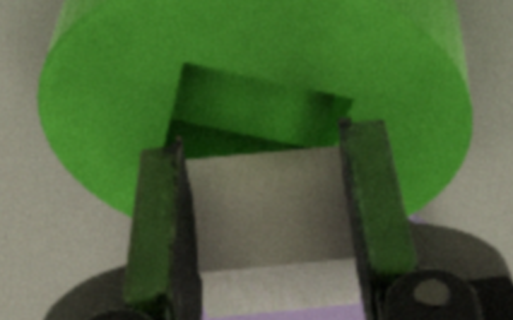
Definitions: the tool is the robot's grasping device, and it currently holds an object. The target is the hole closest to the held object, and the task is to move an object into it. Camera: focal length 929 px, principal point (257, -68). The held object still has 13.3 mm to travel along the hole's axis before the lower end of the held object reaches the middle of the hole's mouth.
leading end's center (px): (268, 181)
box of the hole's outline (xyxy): [154, 62, 360, 194]
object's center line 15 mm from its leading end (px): (275, 260)
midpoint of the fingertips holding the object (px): (266, 182)
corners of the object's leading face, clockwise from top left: (184, 159), (348, 144), (341, 201), (196, 214)
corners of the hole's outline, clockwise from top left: (184, 62), (360, 100), (312, 194), (154, 162)
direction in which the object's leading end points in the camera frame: [-0.09, -0.79, 0.60]
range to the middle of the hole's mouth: 19.5 cm
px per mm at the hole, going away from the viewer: 3.1
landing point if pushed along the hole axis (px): (271, 126)
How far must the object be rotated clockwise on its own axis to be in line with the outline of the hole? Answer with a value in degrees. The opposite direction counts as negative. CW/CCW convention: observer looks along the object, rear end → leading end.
16
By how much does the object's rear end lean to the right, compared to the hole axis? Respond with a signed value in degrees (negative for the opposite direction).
9
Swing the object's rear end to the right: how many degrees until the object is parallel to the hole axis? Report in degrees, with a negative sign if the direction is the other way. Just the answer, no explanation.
-9
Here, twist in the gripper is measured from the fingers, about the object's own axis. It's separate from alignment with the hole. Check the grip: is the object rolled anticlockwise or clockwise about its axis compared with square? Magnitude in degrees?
3 deg clockwise
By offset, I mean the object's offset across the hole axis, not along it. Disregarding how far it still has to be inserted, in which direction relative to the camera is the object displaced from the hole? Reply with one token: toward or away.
toward
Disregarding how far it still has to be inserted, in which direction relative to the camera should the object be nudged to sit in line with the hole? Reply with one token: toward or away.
away
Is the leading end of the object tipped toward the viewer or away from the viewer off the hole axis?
toward
